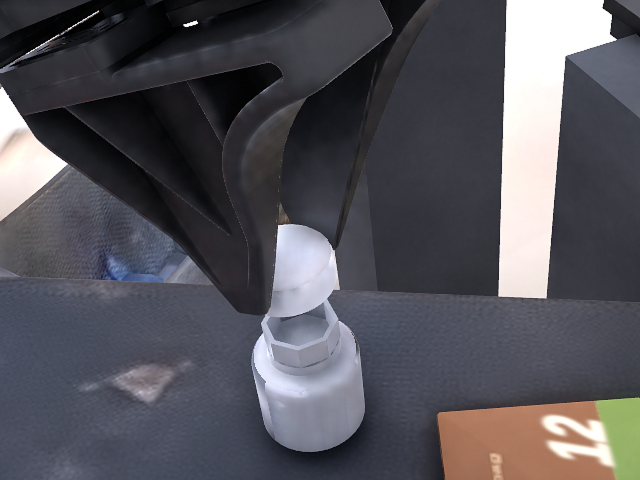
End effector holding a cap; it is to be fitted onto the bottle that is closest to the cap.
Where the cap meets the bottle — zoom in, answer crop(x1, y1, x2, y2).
crop(210, 210, 370, 370)
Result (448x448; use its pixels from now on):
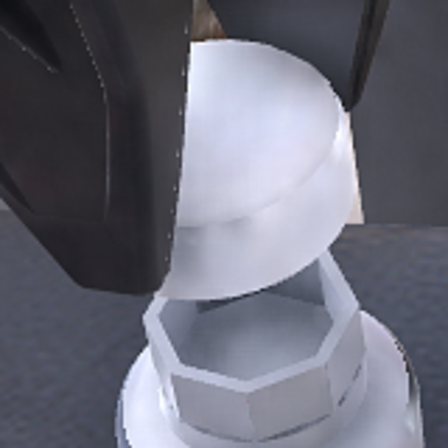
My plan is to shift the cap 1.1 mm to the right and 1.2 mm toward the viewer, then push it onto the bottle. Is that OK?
Yes. It's already straight, so go ahead.
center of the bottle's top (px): [250, 310]
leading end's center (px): [219, 210]
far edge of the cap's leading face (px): [203, 121]
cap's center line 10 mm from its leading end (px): [203, 136]
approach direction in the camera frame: [0.11, 0.74, 0.67]
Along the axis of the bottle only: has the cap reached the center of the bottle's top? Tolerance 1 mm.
no
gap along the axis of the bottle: 13.5 mm
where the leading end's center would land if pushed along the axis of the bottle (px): [237, 304]
